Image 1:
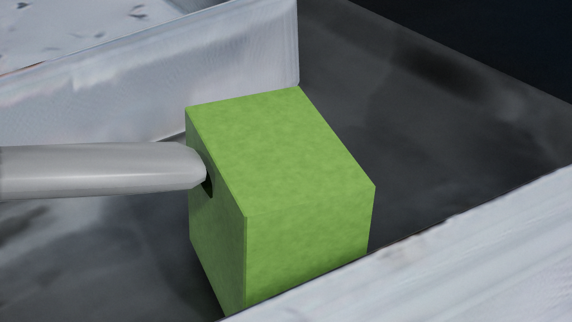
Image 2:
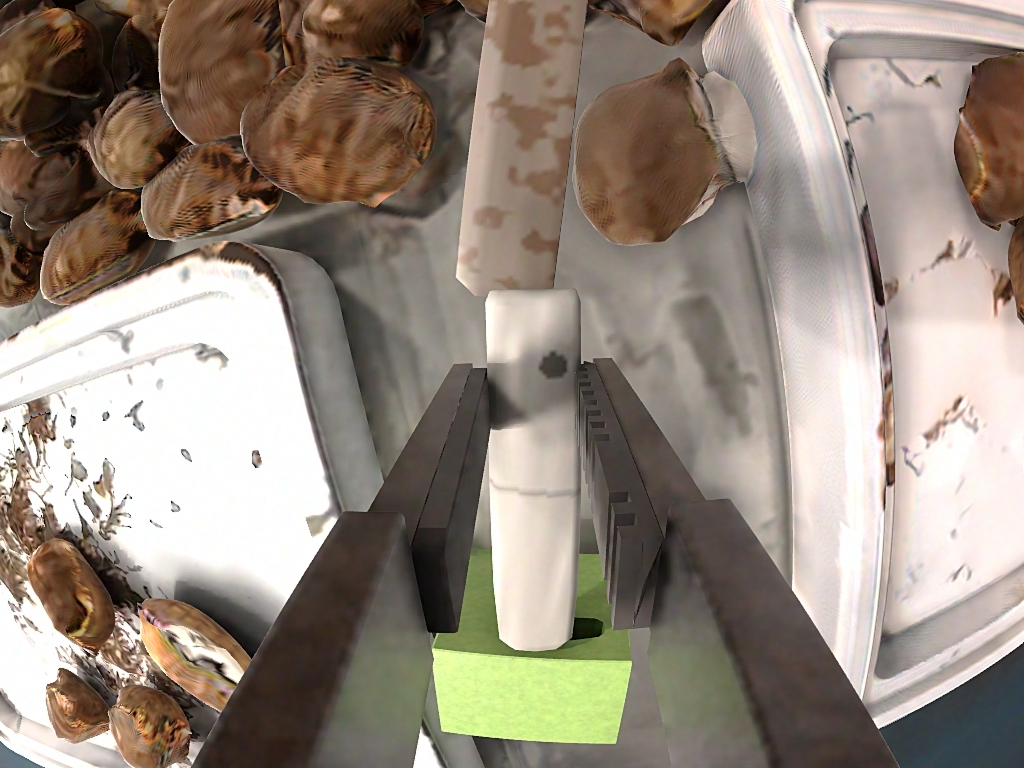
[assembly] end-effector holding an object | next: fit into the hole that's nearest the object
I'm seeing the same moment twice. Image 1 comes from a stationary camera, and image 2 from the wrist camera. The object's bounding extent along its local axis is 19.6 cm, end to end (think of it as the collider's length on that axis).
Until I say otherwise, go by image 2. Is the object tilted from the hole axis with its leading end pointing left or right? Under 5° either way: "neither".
neither
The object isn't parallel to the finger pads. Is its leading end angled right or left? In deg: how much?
Left, 2°
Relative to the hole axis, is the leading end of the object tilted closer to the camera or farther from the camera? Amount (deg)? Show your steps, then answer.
If it were straight, the object would be seen about 47° from end-on
It's seen about 36° from end-on
Its back end leans 47 - 36 = 11° closer to the camera, so its leading end points farther from the camera
Answer: Farther, 11°
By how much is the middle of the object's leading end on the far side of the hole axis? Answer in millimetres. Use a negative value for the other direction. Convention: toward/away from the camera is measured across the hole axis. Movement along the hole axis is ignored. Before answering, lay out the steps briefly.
Image 2: leading end at (535, 644), hole at (570, 628)
Image 1: leading end at (201, 164), hole at (202, 173)
Let g be the gap along the axis, d the offset away from image 2's camera, and s the offset to the right in image 2
s ≈ -9.6 mm
In image 2 it looks -5.3 mm out along the axis: 0.76 g + 0.65 d + 0.03 s = -5.3
In image 1 it looks -2.7 mm across the axis (down is positive): 0.78 d - 0.63 s = -2.7
Solving: g = 3.0 mm, d = -11.2 mm
Answer: -11.2
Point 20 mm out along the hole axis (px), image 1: (139, 187)
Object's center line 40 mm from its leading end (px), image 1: (65, 170)
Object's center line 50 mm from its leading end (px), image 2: (537, 507)
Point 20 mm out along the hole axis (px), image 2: (573, 574)
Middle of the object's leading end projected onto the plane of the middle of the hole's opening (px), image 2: (535, 652)
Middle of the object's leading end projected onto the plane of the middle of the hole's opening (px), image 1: (211, 162)
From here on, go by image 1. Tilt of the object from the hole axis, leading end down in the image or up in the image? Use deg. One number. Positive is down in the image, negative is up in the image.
9
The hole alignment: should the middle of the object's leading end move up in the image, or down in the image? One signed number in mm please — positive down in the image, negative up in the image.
2.8
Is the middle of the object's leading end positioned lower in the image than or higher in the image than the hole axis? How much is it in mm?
Higher, 2.8 mm
